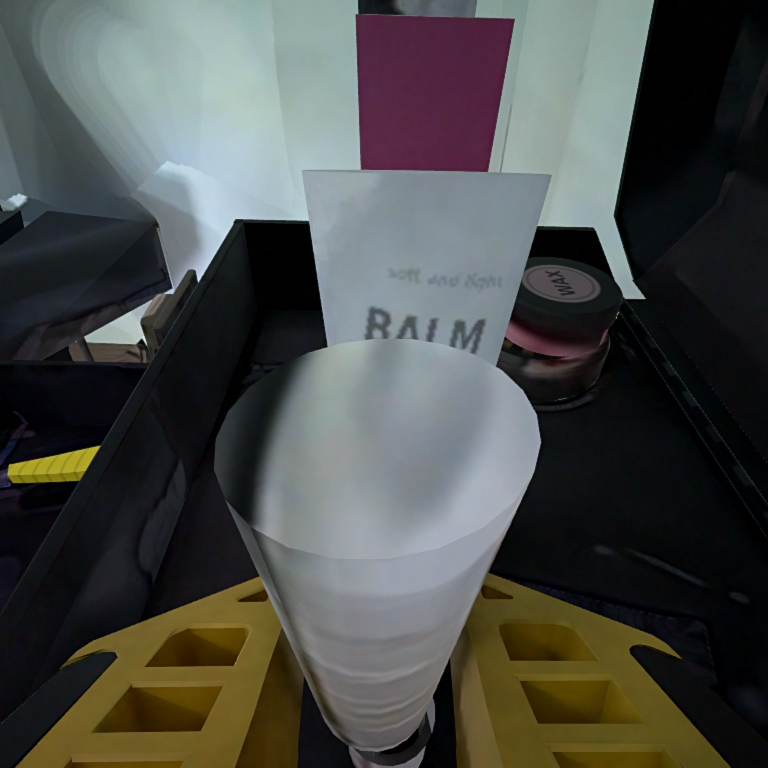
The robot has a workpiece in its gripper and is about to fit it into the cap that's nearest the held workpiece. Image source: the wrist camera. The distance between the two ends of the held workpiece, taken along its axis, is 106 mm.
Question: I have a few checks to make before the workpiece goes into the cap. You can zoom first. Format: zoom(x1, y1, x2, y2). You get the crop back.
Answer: zoom(240, 548, 460, 768)
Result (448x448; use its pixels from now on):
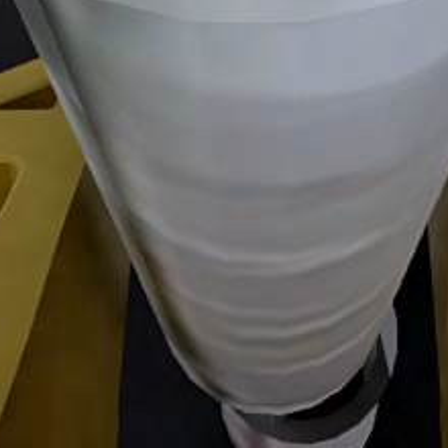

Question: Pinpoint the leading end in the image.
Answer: [269, 336]

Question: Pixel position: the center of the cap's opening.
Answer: [301, 328]

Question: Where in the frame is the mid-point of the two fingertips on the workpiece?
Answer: [280, 73]

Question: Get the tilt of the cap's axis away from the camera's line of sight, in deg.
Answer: 17.1 degrees

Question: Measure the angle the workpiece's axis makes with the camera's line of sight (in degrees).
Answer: 13.1 degrees

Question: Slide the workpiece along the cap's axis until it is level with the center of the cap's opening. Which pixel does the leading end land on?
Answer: [269, 344]

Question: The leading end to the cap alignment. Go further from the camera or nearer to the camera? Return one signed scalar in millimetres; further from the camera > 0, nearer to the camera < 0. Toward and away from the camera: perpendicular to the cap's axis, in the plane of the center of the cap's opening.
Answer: 1.9

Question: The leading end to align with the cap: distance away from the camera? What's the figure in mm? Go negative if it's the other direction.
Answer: 1.9

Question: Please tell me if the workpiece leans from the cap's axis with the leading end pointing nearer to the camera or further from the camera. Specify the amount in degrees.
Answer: further, 3.6 degrees

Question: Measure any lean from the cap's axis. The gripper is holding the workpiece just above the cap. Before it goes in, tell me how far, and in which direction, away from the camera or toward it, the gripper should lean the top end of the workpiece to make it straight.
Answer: 3.6 degrees, away from the camera

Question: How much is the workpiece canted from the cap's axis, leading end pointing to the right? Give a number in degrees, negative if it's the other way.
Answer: -0.4

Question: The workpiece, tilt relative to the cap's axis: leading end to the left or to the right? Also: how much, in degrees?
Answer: left, 0.4 degrees

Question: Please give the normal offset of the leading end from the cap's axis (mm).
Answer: 4.4 mm
